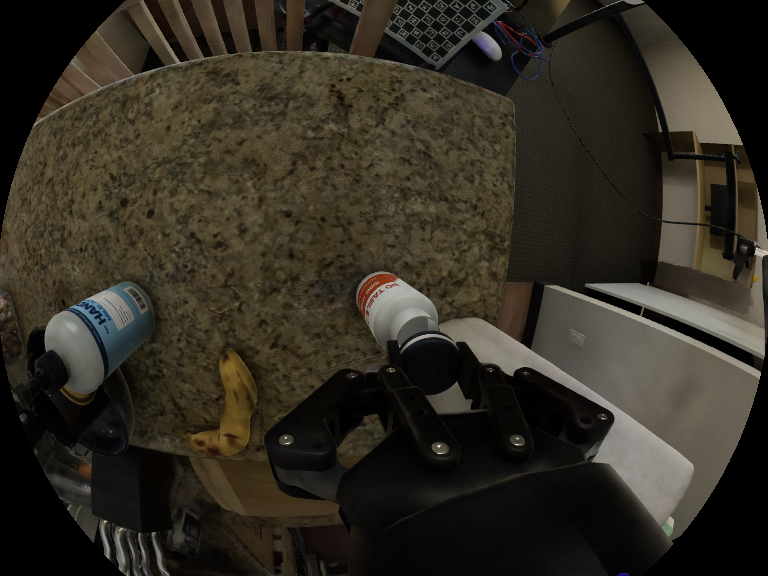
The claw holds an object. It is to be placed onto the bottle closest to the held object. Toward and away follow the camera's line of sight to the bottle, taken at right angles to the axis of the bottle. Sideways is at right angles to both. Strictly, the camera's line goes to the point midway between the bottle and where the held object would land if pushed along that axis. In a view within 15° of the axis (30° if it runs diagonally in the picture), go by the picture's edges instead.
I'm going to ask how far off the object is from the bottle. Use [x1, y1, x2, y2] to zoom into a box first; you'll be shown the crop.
[390, 300, 490, 400]
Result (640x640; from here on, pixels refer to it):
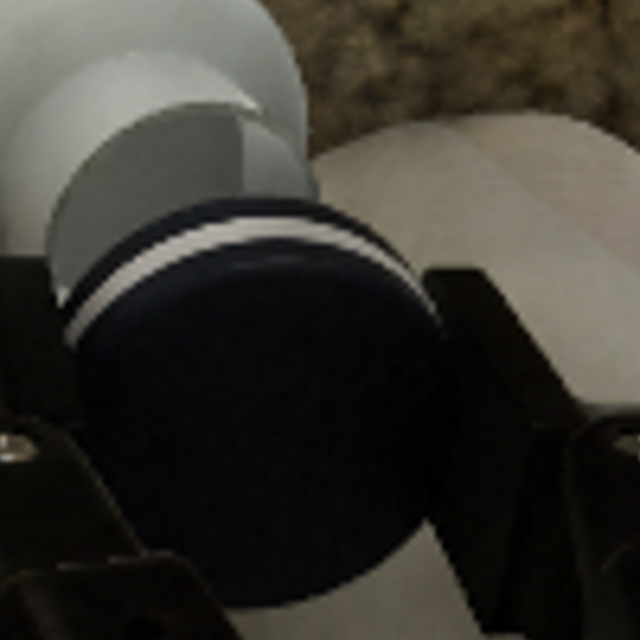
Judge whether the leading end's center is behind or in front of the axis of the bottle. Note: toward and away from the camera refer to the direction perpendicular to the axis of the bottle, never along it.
Behind
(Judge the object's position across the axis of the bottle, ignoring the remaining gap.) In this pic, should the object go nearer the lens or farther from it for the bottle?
Nearer
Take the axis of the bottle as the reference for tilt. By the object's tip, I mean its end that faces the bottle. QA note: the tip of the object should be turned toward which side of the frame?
Left
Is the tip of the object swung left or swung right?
It's swung right.
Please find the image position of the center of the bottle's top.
(186, 243)
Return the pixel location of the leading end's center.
(240, 373)
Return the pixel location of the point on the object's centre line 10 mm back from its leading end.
(256, 426)
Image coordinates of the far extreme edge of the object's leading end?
(343, 496)
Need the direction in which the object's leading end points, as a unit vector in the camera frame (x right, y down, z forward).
[-0.01, -0.27, 0.96]
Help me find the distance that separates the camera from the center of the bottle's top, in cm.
17.9 cm
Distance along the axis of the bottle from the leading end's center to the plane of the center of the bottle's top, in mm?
13.7 mm
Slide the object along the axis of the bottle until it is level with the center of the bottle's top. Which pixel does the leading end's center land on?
(187, 312)
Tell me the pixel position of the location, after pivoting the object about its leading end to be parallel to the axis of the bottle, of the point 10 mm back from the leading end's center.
(282, 422)
